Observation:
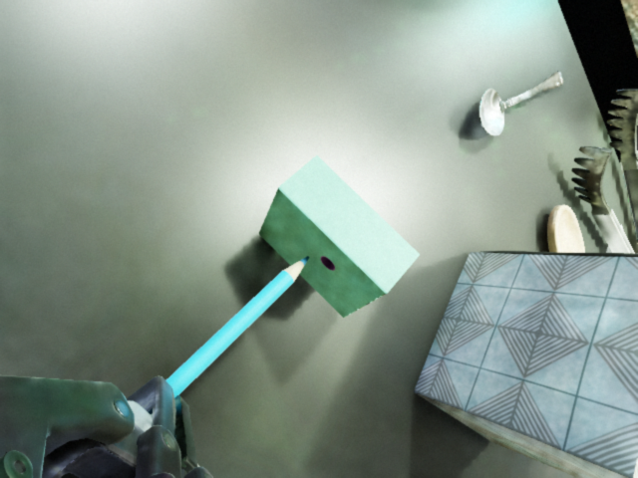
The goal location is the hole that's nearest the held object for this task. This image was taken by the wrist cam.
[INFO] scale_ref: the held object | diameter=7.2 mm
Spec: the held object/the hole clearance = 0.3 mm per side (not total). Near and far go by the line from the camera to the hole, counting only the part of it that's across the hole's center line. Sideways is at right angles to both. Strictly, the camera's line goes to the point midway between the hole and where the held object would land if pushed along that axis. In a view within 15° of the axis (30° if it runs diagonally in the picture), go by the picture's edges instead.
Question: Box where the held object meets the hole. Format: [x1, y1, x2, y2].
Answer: [240, 210, 350, 320]
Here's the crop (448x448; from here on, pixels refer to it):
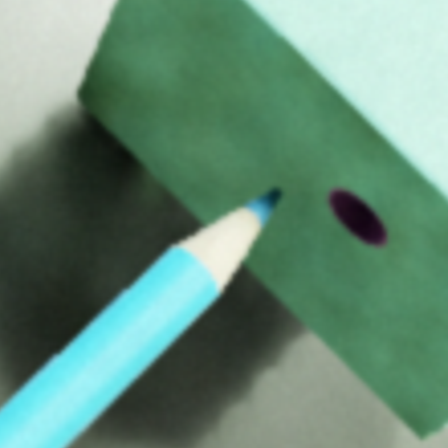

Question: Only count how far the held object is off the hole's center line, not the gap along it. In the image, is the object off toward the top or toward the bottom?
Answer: Top

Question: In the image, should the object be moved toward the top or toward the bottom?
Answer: Bottom

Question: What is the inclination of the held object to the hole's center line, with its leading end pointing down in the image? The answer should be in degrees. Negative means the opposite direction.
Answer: 0.4

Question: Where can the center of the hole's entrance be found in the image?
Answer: [357, 217]

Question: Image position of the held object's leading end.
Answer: [280, 190]

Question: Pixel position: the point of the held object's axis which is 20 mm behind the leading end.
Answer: [159, 306]

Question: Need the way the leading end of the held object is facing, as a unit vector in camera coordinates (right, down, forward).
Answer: [0.63, -0.60, 0.49]

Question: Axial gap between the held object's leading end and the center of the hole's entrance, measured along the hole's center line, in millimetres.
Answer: 3.5 mm

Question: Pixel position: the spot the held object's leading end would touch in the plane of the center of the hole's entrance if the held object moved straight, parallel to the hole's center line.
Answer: [300, 170]
